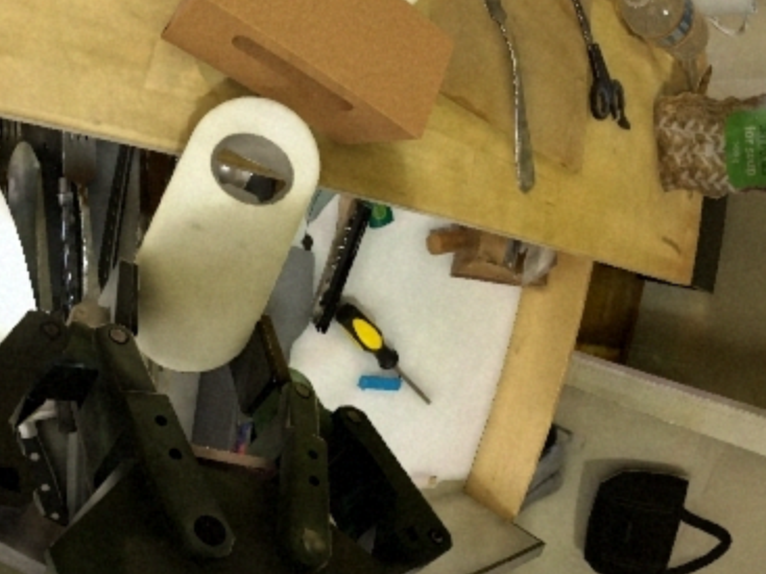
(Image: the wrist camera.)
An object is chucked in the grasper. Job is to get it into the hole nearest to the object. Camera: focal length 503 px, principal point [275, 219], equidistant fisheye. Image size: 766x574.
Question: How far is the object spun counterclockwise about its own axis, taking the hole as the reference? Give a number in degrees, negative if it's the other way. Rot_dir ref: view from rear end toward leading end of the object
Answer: 14
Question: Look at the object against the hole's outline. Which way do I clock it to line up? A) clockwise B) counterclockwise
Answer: A
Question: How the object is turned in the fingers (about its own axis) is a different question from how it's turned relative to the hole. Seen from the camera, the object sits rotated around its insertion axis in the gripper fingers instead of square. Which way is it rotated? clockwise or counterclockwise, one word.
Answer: counterclockwise
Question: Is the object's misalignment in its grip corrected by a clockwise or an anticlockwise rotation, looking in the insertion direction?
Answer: Clockwise
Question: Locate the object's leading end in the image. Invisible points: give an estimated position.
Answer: [280, 104]
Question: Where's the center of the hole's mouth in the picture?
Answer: [294, 75]
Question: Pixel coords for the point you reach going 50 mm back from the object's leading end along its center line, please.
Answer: [225, 227]
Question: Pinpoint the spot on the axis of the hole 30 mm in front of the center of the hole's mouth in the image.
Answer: [261, 145]
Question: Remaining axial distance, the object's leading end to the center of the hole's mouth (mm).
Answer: 12.0 mm
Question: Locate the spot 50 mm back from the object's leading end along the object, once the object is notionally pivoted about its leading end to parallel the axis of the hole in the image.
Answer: [224, 226]
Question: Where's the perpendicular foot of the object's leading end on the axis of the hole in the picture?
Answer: [281, 102]
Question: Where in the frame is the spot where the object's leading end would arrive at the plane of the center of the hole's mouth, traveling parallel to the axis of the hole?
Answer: [293, 77]
